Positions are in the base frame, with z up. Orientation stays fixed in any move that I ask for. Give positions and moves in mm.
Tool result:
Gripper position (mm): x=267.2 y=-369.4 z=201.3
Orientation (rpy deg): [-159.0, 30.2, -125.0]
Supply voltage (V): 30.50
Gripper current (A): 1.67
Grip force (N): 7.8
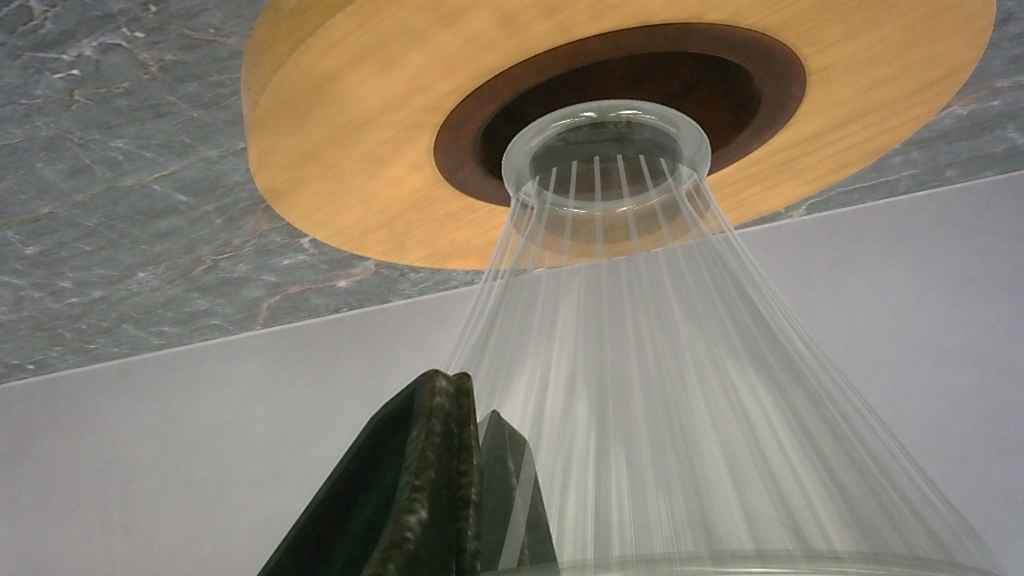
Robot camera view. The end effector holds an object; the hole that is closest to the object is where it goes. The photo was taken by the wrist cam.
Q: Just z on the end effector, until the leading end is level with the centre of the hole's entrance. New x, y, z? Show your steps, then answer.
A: Now at x=267.2 y=-369.4 z=201.3
Move by x=0.0 y=0.0 z=-5.1
x: 267.2 + 0.0 = 267.2
y: -369.4 + 0.0 = -369.4
z: 201.3 - 5.1 = 196.2
So: x=267.2 y=-369.4 z=196.2
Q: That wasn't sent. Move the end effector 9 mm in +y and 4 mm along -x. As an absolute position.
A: x=263.2 y=-360.4 z=201.3
